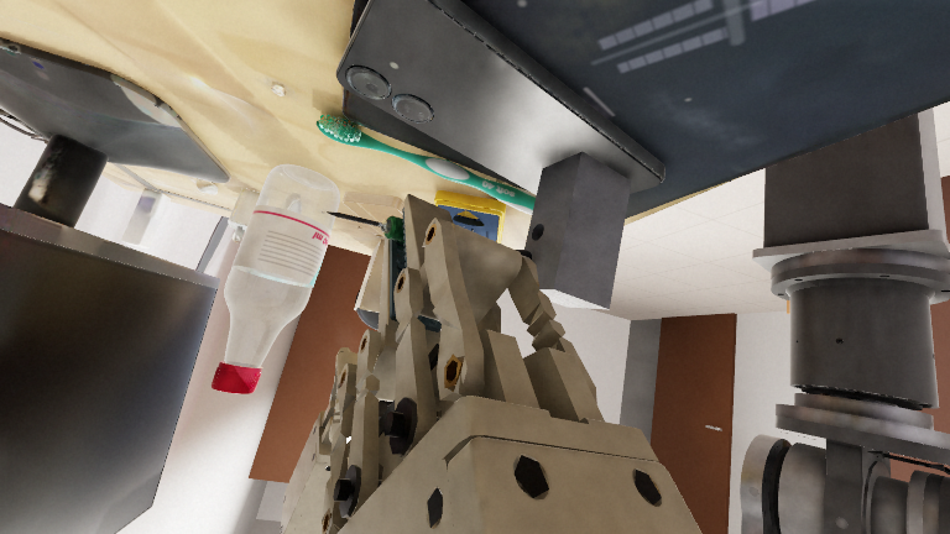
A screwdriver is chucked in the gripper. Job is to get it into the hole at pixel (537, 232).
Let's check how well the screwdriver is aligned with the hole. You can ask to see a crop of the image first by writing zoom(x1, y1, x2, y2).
zoom(440, 170, 570, 300)
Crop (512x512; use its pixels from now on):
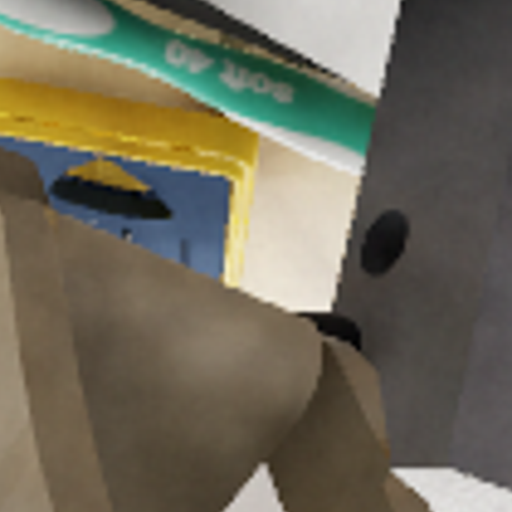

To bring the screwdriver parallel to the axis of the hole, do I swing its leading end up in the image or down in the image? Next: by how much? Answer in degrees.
Down, 5°

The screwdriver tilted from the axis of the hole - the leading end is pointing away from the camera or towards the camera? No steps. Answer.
Away

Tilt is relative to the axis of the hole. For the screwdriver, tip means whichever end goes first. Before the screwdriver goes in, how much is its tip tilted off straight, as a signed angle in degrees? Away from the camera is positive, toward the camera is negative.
+13°

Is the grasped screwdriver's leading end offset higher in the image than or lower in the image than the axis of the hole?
Lower

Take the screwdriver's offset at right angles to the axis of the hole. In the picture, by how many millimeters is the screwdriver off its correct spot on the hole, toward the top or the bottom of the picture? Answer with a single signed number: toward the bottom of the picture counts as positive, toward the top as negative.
+16.0 mm
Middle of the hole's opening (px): (383, 242)
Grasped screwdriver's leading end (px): (340, 348)
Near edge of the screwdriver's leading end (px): (363, 358)
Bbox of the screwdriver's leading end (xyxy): [316, 316, 365, 380]
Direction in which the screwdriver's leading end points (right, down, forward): [0.76, 0.14, 0.63]
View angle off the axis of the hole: 56°
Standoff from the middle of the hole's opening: 2.4 mm
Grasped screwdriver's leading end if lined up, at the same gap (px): (370, 237)
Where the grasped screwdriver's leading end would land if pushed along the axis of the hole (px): (353, 353)
